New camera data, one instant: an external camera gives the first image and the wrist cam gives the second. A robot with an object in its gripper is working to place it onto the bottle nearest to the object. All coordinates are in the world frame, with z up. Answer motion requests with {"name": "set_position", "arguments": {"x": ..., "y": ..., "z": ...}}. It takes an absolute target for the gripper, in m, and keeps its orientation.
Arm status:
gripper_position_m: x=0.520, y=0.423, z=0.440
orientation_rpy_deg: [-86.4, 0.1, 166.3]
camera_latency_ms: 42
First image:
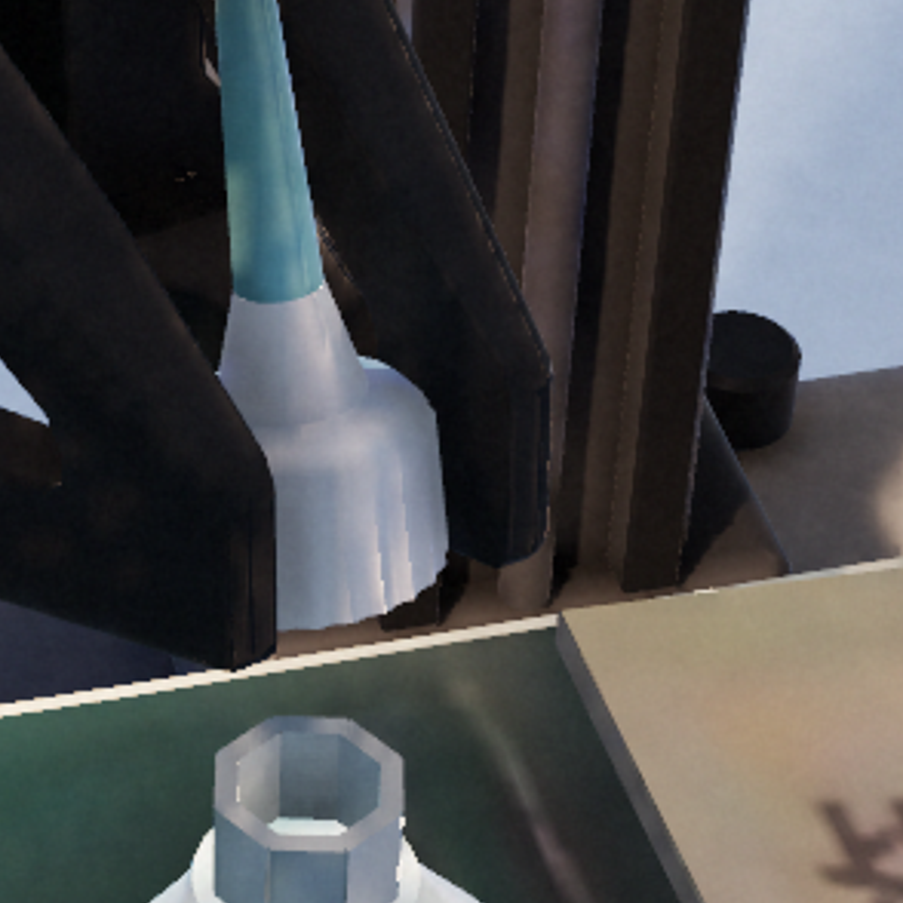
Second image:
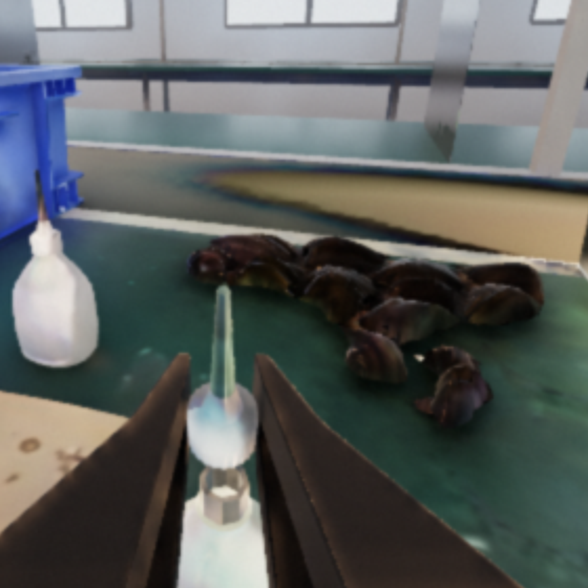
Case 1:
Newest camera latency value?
42 ms

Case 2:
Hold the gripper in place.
{"name": "set_position", "arguments": {"x": 0.520, "y": 0.423, "z": 0.440}}
